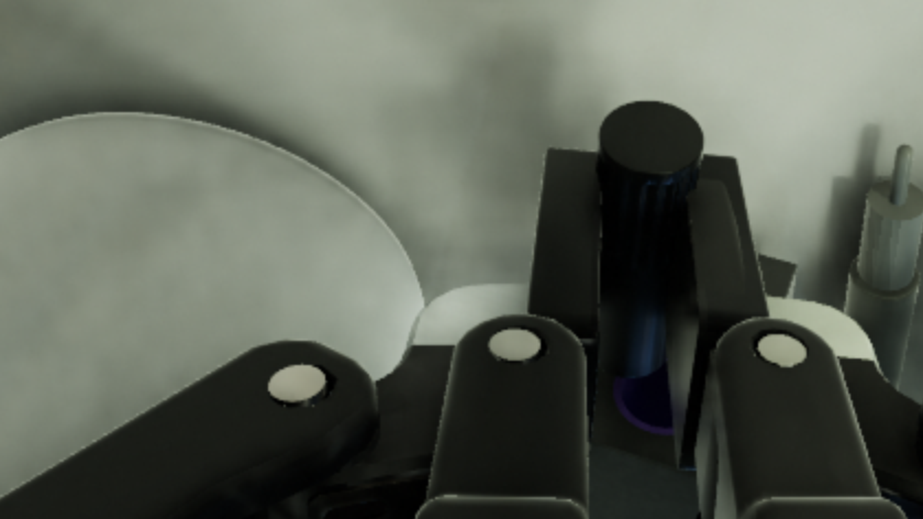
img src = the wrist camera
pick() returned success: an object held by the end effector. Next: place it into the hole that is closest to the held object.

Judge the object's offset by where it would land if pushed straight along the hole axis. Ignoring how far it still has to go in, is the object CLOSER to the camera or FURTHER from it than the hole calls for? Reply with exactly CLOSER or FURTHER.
FURTHER
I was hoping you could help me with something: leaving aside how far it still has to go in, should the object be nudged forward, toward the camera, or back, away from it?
forward
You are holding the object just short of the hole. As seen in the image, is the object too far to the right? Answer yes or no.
No
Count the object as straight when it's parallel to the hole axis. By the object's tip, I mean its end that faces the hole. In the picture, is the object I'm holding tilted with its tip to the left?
Yes
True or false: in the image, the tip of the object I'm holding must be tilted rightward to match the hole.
True
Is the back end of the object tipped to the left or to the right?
right
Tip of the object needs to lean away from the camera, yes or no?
No
